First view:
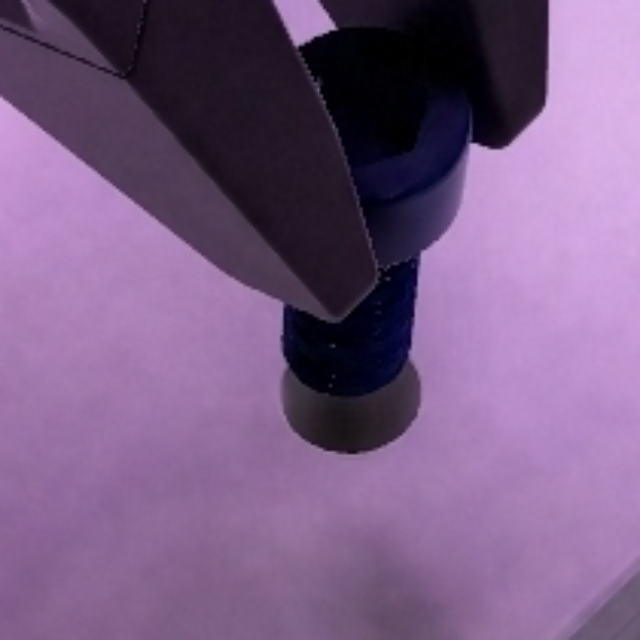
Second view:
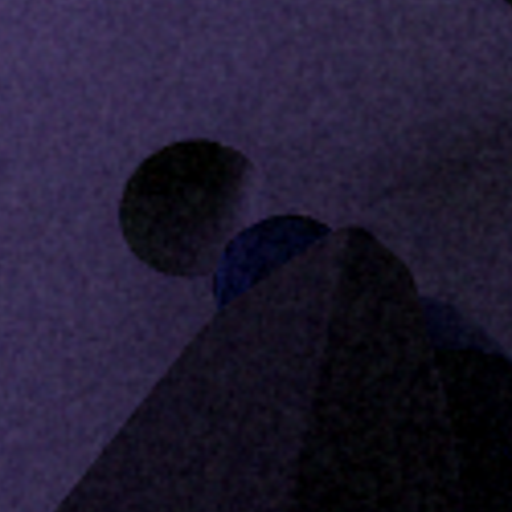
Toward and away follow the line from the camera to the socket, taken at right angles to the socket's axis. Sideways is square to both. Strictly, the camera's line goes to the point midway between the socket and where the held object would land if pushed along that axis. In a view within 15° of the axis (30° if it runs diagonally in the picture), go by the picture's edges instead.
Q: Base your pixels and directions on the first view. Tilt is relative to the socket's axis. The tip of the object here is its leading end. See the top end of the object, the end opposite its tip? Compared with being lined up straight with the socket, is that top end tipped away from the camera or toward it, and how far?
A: Toward the camera, 3.7 degrees.
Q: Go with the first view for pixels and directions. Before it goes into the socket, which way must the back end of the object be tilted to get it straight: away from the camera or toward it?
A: The back end must be tilted 3.7° away from the camera.
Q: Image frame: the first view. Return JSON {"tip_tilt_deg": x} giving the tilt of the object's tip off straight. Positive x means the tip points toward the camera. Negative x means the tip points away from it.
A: {"tip_tilt_deg": -3.7}
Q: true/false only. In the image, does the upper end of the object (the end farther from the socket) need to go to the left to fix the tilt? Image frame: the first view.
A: true
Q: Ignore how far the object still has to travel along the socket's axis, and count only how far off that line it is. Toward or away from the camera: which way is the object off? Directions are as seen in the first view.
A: Toward the camera
